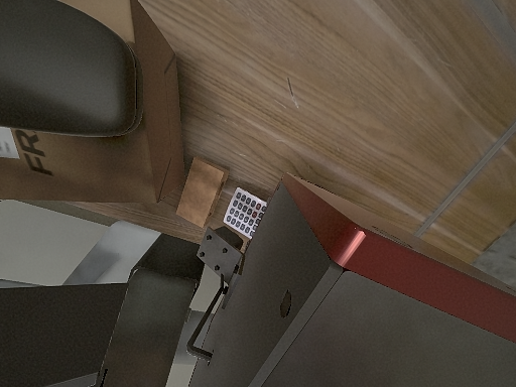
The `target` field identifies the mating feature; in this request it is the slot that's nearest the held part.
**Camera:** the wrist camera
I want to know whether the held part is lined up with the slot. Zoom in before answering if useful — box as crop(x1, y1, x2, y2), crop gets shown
crop(170, 140, 280, 250)
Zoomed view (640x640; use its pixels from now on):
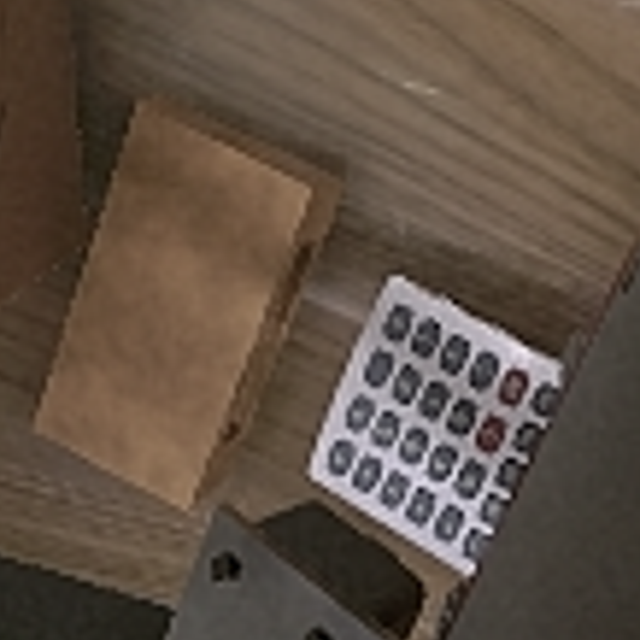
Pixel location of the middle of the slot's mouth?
(268, 343)
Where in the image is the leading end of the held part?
(348, 372)
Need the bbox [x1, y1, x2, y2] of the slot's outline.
[226, 239, 313, 444]
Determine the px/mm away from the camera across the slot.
1.3
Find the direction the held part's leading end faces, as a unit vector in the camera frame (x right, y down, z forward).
[-0.86, -0.46, 0.24]
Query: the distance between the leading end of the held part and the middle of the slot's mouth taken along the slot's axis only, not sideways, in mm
20 mm
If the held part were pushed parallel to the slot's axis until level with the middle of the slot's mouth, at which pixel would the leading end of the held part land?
(273, 334)
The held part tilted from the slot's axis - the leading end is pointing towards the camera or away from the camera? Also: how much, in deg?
Away, 9°
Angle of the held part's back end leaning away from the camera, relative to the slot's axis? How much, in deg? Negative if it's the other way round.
-9
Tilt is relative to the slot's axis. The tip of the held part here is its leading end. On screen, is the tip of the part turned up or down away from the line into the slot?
up
